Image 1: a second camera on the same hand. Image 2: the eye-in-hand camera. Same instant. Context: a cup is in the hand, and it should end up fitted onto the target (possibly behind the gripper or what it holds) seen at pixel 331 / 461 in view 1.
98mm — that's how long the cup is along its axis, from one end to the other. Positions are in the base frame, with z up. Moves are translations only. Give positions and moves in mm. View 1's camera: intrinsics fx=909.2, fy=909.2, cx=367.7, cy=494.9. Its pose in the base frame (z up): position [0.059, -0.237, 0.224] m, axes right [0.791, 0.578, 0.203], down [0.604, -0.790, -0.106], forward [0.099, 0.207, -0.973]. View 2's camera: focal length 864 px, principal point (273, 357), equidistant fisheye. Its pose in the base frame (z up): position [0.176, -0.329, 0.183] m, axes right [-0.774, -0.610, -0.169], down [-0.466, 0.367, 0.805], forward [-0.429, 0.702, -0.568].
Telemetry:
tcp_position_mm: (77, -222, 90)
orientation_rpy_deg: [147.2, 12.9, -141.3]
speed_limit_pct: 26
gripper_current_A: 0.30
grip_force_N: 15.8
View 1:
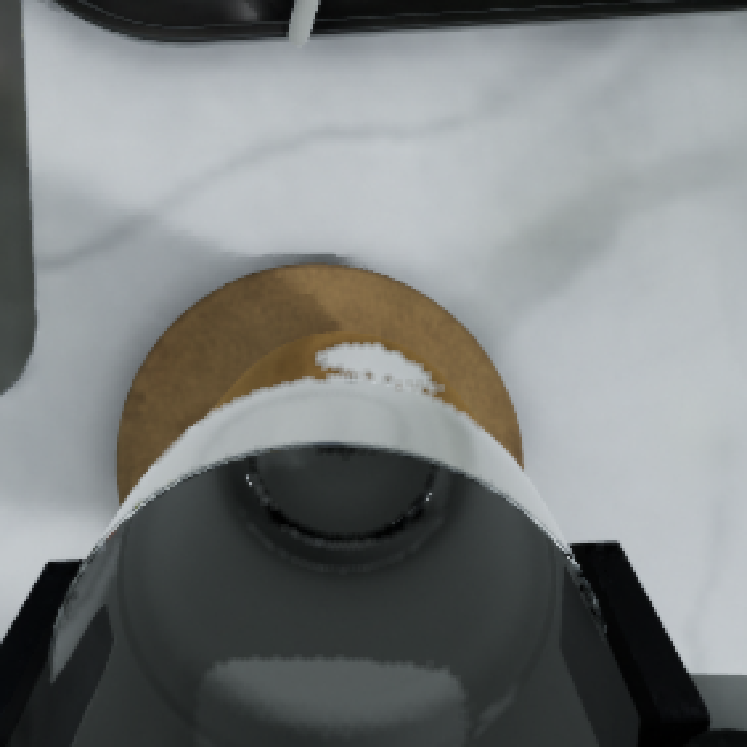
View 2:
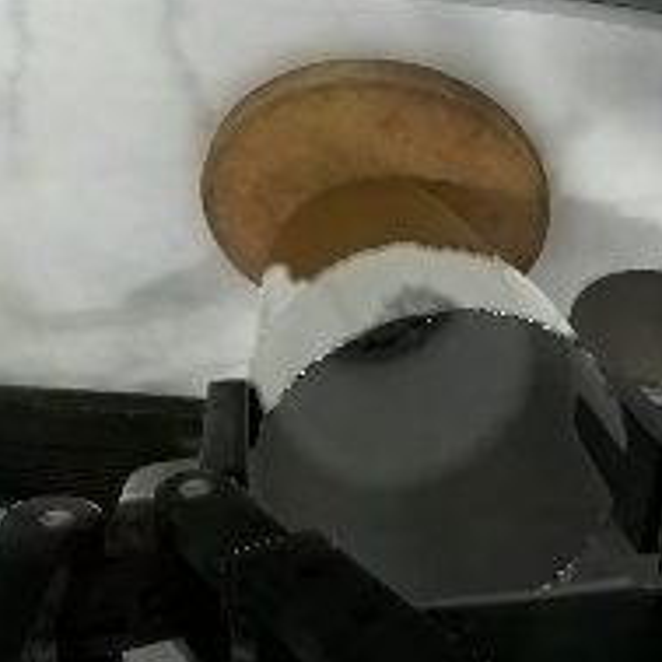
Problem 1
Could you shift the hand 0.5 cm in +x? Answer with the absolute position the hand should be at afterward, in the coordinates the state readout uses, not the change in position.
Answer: (82, -222, 90)
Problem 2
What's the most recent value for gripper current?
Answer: 0.30 A
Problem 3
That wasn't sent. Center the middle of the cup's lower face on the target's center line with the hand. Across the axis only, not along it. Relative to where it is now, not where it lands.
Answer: (0, 0, 0)
